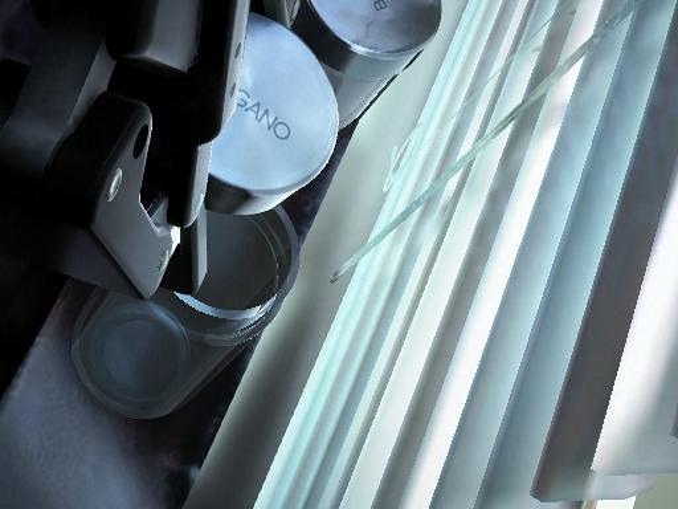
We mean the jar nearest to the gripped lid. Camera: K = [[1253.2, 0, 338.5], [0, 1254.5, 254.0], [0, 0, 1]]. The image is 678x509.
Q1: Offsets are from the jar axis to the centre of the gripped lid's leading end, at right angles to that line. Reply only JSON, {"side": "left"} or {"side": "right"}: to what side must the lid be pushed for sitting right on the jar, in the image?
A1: {"side": "right"}
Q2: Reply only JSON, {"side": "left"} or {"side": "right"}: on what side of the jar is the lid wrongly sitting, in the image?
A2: {"side": "left"}
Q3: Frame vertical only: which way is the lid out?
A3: Toward the top
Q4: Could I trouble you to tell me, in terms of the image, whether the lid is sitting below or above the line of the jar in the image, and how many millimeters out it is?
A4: Above, 13.8 mm
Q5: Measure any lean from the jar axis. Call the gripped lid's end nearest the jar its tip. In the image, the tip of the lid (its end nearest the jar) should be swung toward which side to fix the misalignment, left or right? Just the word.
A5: right
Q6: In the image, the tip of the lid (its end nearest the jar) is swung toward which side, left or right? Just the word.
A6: left
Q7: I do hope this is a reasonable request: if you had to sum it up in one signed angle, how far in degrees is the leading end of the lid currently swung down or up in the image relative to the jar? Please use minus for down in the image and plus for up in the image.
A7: +2°
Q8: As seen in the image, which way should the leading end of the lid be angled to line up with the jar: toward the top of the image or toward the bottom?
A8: bottom
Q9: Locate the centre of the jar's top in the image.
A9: (226, 244)
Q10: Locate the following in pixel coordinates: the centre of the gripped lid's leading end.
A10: (223, 122)
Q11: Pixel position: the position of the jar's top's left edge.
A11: (149, 232)
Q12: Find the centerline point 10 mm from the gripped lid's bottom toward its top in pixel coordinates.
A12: (241, 103)
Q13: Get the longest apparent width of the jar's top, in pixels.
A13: 157
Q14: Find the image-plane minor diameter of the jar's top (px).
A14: 136
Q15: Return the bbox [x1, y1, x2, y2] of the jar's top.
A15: [150, 174, 299, 318]
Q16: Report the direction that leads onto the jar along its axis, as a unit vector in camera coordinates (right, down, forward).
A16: [-0.38, 0.37, 0.85]
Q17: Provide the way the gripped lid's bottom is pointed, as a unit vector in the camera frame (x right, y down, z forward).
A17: [-0.47, 0.32, 0.82]
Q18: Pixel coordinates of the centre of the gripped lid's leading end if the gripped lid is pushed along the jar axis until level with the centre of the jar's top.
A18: (182, 185)
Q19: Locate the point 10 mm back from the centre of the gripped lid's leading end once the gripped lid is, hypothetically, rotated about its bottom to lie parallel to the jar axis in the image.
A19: (237, 101)
